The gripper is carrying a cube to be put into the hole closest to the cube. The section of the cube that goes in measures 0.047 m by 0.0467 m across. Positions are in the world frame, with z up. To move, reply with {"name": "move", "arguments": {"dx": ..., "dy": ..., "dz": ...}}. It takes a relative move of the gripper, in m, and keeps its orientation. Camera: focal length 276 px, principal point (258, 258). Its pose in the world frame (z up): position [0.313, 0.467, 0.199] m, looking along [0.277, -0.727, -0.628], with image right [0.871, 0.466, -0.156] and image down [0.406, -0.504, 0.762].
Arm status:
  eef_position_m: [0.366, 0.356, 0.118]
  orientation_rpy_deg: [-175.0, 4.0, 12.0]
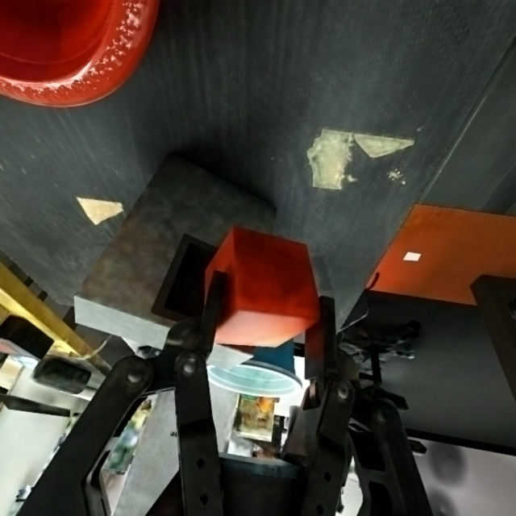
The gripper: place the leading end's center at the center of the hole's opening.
{"name": "move", "arguments": {"dx": -0.018, "dy": -0.007, "dz": -0.012}}
